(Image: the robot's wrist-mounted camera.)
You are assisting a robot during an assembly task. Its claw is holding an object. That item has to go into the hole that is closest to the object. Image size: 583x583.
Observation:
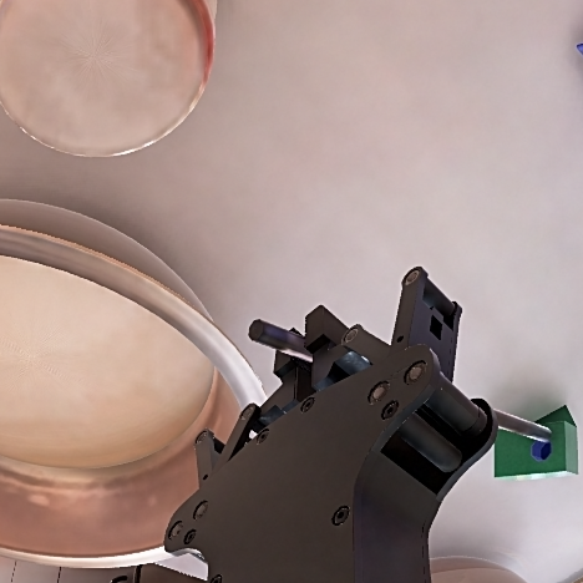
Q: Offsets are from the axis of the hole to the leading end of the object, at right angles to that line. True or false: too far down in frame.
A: False
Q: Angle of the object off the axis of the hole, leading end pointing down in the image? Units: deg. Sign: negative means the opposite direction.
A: -2
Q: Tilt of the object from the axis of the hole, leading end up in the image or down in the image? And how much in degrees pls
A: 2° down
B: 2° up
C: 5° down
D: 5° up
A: B
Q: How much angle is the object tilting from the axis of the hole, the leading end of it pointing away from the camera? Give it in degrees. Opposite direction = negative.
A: 0
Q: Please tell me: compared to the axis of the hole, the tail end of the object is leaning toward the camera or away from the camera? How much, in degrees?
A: 0°
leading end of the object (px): [545, 434]
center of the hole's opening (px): [541, 449]
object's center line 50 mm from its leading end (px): [515, 424]
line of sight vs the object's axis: 20°
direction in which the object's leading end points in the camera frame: [0.64, 0.37, 0.67]
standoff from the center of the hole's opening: 0.4 mm
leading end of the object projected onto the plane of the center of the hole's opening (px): [546, 435]
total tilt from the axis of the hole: 2°
